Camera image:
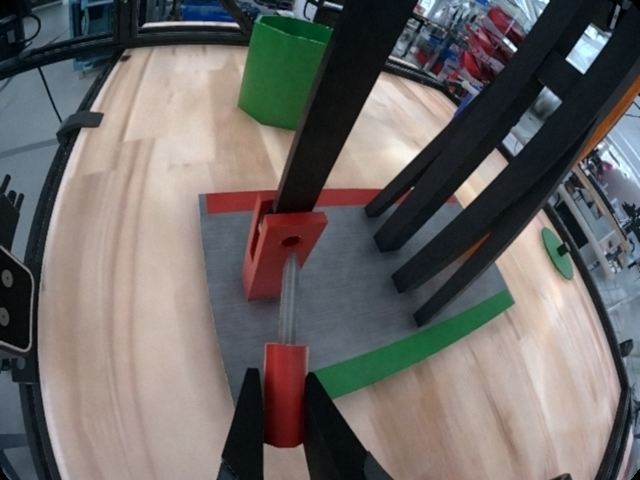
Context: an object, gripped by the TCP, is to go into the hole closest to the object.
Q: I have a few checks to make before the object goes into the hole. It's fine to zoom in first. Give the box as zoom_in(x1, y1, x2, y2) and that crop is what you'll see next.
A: zoom_in(240, 200, 370, 330)
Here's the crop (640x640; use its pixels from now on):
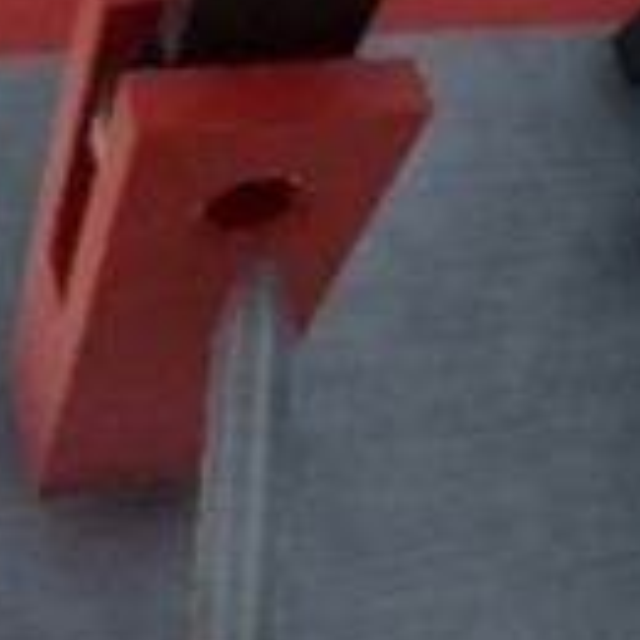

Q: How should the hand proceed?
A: Tilt the object's tail end 21° right and 8° closer to the camera, pivoting on its leading end. Shift the object 0.5 mm right and 2.1 mm closer to the camera. Then push it straight in.

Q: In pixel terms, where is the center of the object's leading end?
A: [260, 261]

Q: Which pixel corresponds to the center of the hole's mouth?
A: [252, 213]

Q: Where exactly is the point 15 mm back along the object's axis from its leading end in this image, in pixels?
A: [246, 460]

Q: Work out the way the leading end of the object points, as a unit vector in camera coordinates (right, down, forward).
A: [0.04, -0.94, 0.35]

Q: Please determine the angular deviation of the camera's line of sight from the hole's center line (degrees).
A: 62

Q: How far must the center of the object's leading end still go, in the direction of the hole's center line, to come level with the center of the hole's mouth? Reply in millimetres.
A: 2.9 mm

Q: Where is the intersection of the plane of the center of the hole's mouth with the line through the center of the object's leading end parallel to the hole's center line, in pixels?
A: [250, 227]

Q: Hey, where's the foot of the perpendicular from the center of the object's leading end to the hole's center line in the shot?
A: [263, 247]
